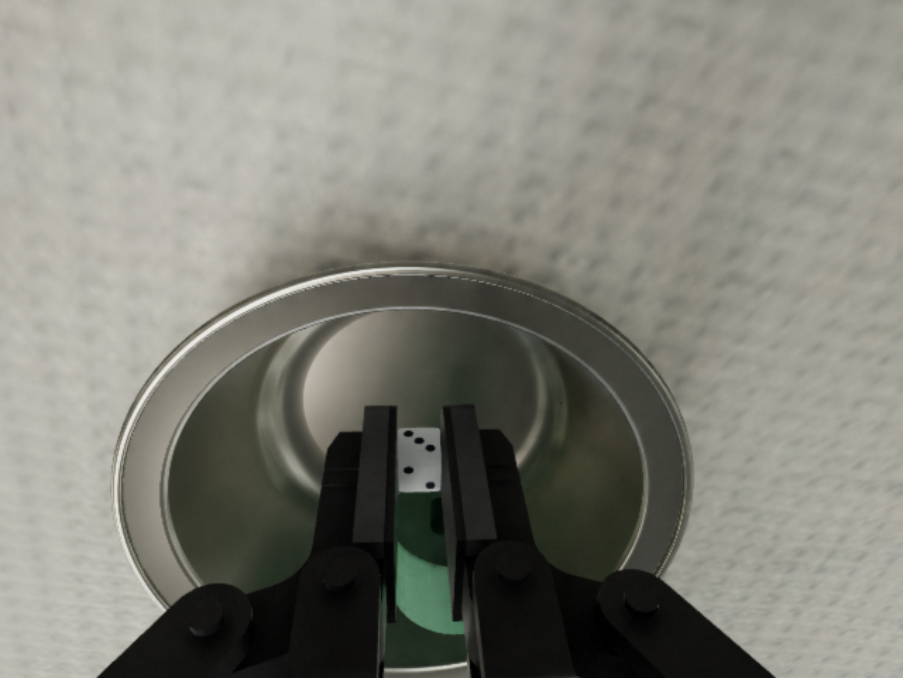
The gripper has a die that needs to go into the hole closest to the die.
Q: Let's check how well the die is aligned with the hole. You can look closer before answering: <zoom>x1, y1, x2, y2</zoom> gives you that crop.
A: <zoom>320, 390, 530, 600</zoom>
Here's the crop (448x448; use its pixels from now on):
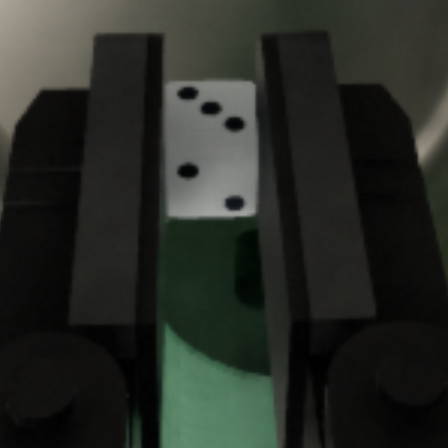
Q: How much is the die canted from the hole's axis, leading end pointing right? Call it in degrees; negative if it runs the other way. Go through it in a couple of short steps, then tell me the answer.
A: Leading end at (210, 186)
10 mm back along its center line: (210, 117)
If it were straight, that would be at (210, 112)
The difference has a component of 0.7 px right
At about 9.69 px/mm, that's 0.7 / 9.69 = 0.1 mm
Its back end leans asin(0.1 / 10) = 1° that way, so its leading end points left
=> -1
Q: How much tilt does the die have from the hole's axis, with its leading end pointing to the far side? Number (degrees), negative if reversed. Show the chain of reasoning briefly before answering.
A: Leading end at (210, 186)
10 mm back along its center line: (210, 117)
If it were straight, that would be at (210, 112)
The difference has a component of 4.8 px to the near side
At about 6.07 px/mm, that's 4.8 / 6.07 = 0.8 mm
Its back end leans asin(0.8 / 10) = 5° that way, so its leading end points to the far side
=> 5
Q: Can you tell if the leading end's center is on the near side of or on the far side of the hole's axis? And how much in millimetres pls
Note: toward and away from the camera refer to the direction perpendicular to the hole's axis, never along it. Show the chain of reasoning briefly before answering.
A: Leading end at (210, 186), hole at (289, 266)
Gap along the axis ≈ 14.1 mm
Pushed straight in, it lands at (210, 284)
Its miss has a component of 18.2 px to the near side
Scale that way ≈ 6.43 px/mm
Offset = 18.2 / 6.43 = 2.8 mm
=> 2.8 mm to the near side
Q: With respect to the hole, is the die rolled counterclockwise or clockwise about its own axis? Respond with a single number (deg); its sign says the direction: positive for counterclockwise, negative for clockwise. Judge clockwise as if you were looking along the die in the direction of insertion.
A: 0
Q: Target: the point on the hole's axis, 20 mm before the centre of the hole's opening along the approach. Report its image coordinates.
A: (294, 127)
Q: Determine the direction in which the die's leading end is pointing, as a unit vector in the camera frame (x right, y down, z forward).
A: [-0.03, 0.83, 0.55]
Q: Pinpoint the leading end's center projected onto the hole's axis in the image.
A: (292, 170)
